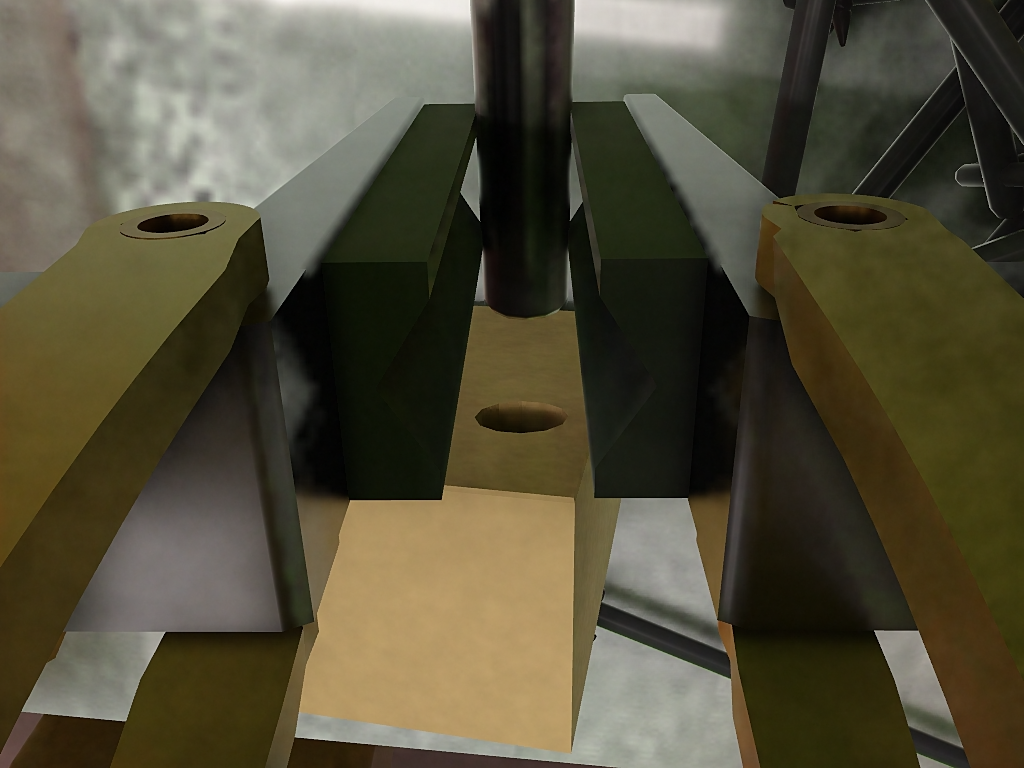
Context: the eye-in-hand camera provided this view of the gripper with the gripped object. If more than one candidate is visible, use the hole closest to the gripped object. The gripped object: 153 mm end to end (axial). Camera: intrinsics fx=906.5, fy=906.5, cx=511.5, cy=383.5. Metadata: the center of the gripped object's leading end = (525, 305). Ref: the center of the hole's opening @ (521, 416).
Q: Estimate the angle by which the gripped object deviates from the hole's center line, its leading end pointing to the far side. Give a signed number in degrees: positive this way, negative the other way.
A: 15
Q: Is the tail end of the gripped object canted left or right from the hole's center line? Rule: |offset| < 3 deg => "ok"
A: ok
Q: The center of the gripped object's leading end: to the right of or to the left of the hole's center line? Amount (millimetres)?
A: right, 1 mm
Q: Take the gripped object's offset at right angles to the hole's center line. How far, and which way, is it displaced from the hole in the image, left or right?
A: 1 mm right
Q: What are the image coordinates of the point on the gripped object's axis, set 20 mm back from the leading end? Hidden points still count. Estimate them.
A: (524, 184)
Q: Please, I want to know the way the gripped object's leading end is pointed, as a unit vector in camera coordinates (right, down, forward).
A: [0.02, 0.78, 0.62]
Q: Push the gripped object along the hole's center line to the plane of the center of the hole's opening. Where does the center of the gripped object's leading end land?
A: (526, 411)
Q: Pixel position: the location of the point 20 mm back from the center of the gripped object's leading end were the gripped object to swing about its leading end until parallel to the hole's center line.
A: (524, 172)
